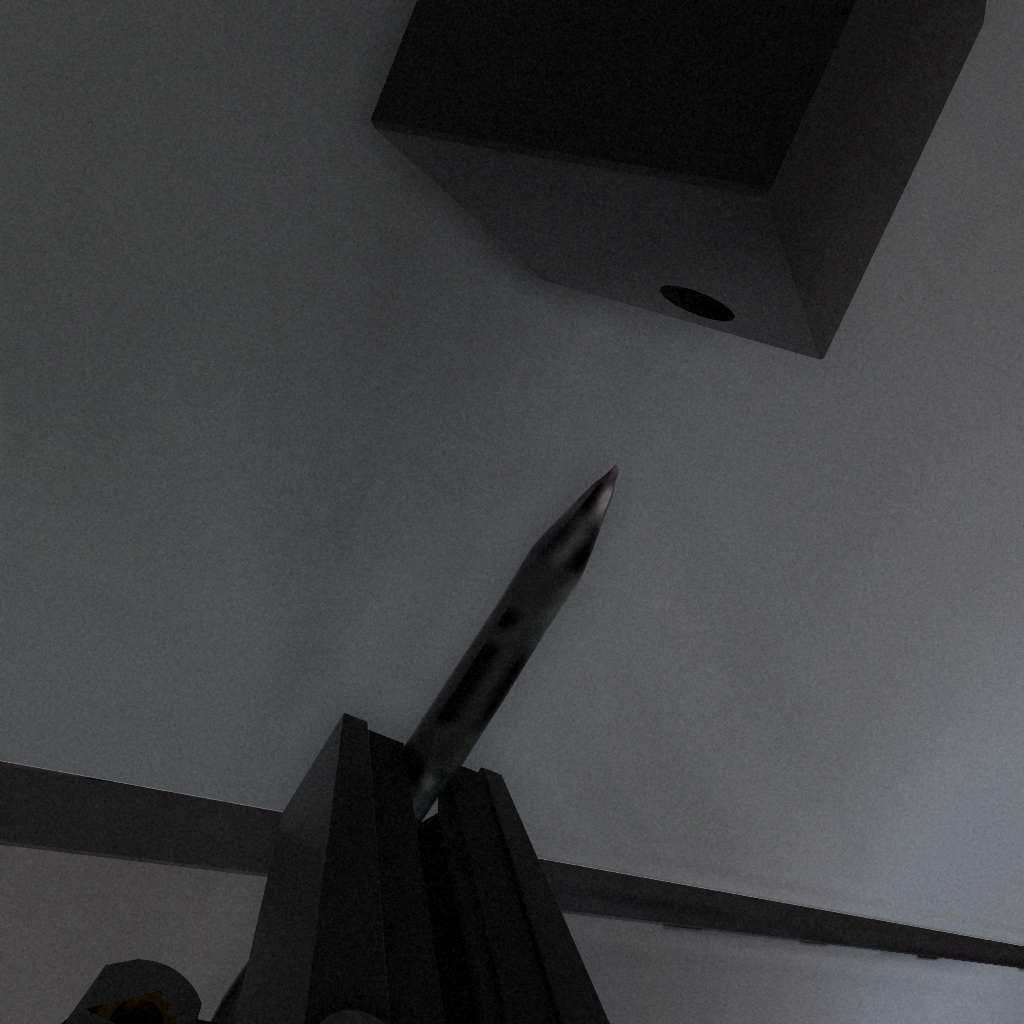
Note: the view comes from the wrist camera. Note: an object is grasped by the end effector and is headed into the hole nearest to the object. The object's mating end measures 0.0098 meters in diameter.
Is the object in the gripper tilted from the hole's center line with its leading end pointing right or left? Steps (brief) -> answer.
Leading end at (618, 466)
50 mm back along its center line: (460, 709)
If it were straight, that would be at (497, 732)
The difference has a component of 43.3 px left
At about 5.79 px/mm, that's 43.3 / 5.79 = 7.5 mm
Its tail end leans asin(7.5 / 50) = 9° that way, so its leading end points right
So: right
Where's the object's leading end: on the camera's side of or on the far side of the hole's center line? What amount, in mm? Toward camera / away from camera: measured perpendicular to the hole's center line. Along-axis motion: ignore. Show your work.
Leading end at (618, 466), hole at (696, 303)
Gap along the axis ≈ 28.0 mm
Pushed straight in, it lands at (690, 306)
Its miss has a component of 5.2 px away from the camera
Scale that way ≈ 1.73 px/mm
Offset = 5.2 / 1.73 = 3.0 mm
So: far side, 3.0 mm
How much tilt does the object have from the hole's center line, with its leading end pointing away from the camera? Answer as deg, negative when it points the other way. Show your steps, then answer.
If it were straight, the object would be seen about 89° from end-on
It's seen about 89° from end-on
Its tail end leans 89 - 89 = 0°
So: 0
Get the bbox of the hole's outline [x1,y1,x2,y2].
[659, 285, 735, 321]
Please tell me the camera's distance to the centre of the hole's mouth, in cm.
11.7 cm
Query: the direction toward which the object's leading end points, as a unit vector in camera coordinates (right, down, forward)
[0.53, -0.84, -0.12]
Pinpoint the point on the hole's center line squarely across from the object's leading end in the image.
(622, 467)
